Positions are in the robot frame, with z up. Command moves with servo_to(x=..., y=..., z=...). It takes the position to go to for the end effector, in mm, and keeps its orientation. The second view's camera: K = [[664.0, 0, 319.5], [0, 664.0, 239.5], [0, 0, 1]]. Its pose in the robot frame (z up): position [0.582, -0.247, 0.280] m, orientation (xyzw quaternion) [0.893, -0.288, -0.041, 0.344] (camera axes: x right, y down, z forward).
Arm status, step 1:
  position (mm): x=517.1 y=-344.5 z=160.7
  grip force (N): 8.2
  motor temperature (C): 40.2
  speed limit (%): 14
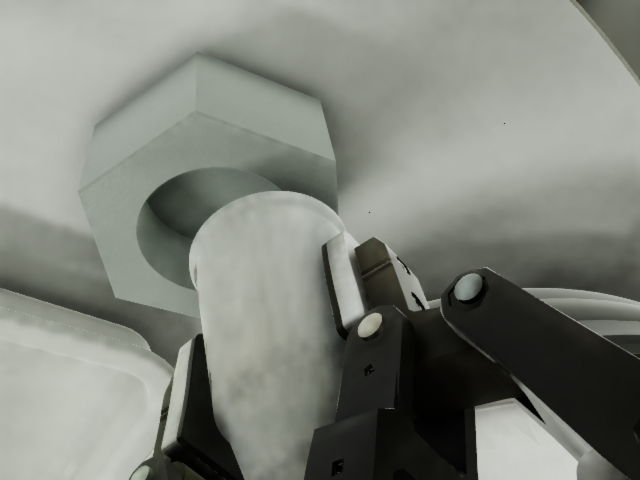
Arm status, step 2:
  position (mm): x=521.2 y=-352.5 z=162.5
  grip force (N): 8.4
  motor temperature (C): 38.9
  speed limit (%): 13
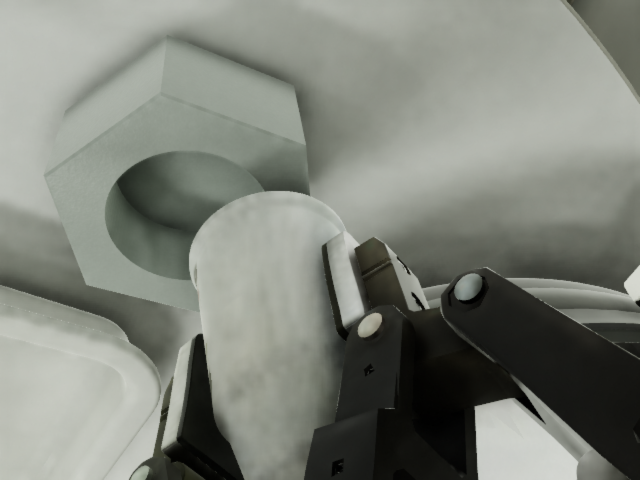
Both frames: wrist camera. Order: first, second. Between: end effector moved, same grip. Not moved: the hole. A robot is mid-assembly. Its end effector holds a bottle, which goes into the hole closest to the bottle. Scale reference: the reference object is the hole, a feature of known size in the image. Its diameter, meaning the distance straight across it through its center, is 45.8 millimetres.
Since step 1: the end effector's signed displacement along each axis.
x=4.1 y=-8.0 z=1.8

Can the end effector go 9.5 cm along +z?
servo_to(x=521.2, y=-352.5, z=257.5)
